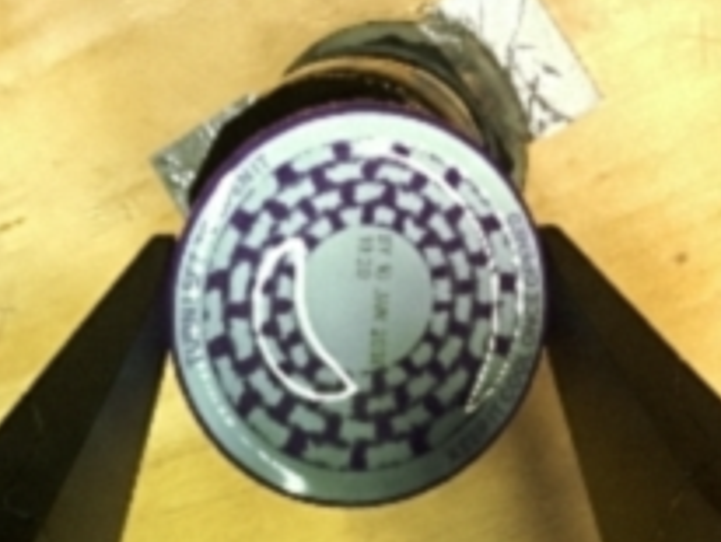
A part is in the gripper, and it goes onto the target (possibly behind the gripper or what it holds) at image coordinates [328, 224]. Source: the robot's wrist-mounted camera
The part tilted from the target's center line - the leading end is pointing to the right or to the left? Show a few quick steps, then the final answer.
Leading end at x=362, y=288
10 mm back along its center line: x=366, y=302
If it were straight, that would be at x=354, y=306
The difference has a component of 11.5 px to the right
At about 5.97 px/mm, that's 11.5 / 5.97 = 1.9 mm
Its rear end leans asin(1.9 / 10) = 11° that way, so its leading end points to the left
Final answer: left
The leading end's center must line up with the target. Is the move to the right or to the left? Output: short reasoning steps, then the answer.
Leading end at x=362, y=288, target at x=328, y=224
Gap along the axis ≈ 15.6 mm
Pushed straight on, it lands at x=372, y=266
Its miss has a component of 44.0 px to the right
Scale that way ≈ 4.88 px/mm
Offset = 44.0 / 4.88 = 9.0 mm
Final answer: left
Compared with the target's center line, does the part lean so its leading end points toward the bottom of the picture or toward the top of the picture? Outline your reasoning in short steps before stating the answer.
Leading end at x=362, y=288
10 mm back along its center line: x=366, y=302
If it were straight, that would be at x=354, y=306
The difference has a component of 4.3 px toward the top of the picture
At about 6.22 px/mm, that's 4.3 / 6.22 = 0.7 mm
Its rear end leans asin(0.7 / 10) = 4° that way, so its leading end points toward the bottom of the picture
Final answer: down
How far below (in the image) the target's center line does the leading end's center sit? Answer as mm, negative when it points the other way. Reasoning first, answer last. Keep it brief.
Leading end at x=362, y=288, target at x=328, y=224
Gap along the axis ≈ 15.6 mm
Pushed straight on, it lands at x=372, y=266
Its miss has a component of 41.5 px toward the bottom of the picture
Scale that way ≈ 5.05 px/mm
Offset = 41.5 / 5.05 = 8.2 mm
Final answer: 8.2
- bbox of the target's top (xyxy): [187, 78, 474, 375]
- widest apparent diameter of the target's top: 303 px
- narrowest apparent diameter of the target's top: 287 px
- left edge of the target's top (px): x=183, y=222
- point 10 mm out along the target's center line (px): x=319, y=234
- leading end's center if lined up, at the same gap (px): x=313, y=241
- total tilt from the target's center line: 12°
